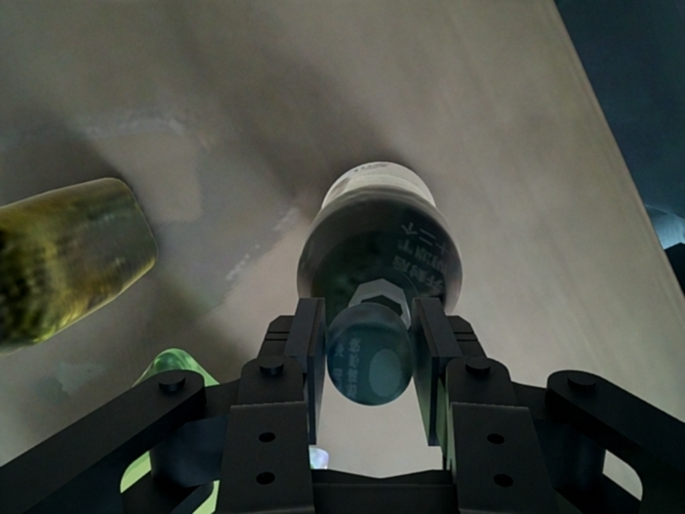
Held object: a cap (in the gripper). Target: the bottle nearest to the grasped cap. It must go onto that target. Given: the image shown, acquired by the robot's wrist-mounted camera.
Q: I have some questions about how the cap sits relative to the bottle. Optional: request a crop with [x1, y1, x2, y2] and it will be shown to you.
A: [310, 230, 470, 390]
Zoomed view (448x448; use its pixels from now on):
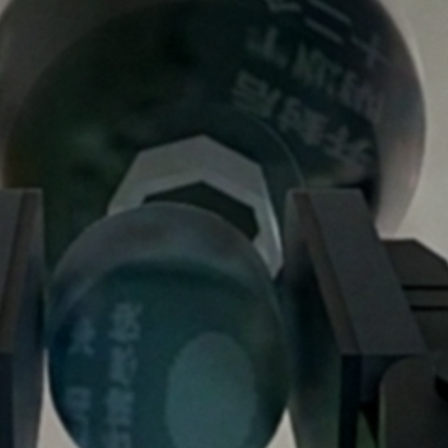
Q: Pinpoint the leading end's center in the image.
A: (163, 315)
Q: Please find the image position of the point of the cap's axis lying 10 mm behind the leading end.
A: (167, 359)
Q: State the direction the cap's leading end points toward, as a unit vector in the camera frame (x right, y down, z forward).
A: [0.00, -0.26, 0.97]
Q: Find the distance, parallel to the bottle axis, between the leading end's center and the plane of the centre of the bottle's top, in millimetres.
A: 17.7 mm
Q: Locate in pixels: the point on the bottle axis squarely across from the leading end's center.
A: (193, 316)
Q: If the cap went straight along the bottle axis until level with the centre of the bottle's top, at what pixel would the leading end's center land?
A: (165, 251)
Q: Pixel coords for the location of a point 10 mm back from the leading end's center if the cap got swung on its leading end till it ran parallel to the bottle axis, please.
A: (161, 358)
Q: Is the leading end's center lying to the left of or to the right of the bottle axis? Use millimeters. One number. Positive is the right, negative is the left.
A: -3.1
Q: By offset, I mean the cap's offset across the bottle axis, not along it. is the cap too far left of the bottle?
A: yes
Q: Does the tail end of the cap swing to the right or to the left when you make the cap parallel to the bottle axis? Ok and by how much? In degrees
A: 3 degrees left
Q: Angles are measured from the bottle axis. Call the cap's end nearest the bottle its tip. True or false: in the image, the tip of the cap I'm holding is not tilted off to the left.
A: False
